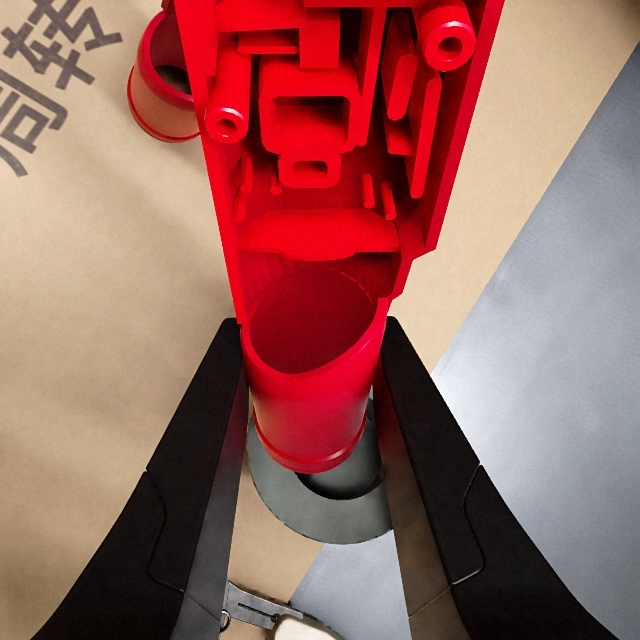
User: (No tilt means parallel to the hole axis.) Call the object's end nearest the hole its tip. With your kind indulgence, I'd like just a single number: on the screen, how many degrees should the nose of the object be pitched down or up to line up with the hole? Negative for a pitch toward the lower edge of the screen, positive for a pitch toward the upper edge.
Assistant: +15°
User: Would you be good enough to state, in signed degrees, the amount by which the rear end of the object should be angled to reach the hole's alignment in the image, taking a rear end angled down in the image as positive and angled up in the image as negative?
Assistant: +15°
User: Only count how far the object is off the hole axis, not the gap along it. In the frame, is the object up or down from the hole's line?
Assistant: It's up from the line in the frame.
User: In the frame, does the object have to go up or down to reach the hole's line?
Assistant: It has to go down in the frame.
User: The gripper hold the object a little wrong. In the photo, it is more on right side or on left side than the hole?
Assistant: Left side
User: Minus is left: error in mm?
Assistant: -8 mm
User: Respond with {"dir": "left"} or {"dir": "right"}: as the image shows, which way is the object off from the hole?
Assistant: {"dir": "left"}
